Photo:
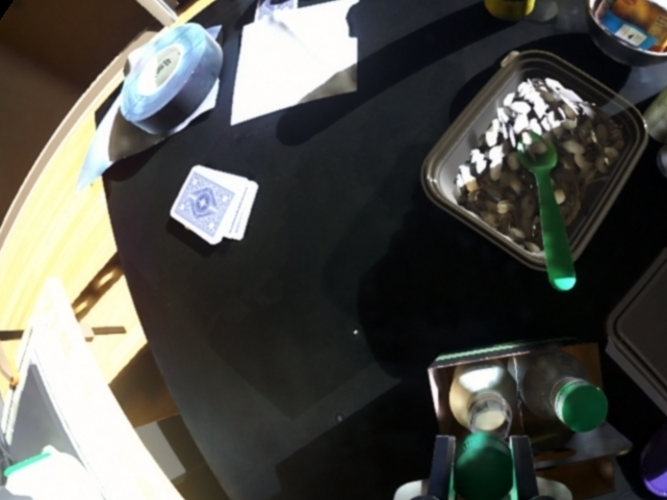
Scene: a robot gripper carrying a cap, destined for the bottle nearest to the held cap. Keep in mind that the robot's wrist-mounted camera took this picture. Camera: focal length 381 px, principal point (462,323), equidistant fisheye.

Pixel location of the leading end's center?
(482,459)
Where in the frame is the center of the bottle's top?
(491,426)
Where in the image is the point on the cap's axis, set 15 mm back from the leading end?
(482,474)
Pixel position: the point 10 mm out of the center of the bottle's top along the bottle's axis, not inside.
(492,432)
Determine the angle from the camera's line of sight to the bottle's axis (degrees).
17.0 deg
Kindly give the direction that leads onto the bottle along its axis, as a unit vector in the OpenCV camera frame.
[0.01, -0.02, 1.00]
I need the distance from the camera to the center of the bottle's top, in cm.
19.6 cm
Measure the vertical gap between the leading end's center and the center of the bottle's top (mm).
36.0 mm
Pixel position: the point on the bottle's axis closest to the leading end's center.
(496,450)
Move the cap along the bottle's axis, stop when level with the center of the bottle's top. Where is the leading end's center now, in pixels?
(479,433)
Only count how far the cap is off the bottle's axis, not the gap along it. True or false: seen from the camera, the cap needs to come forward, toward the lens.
True
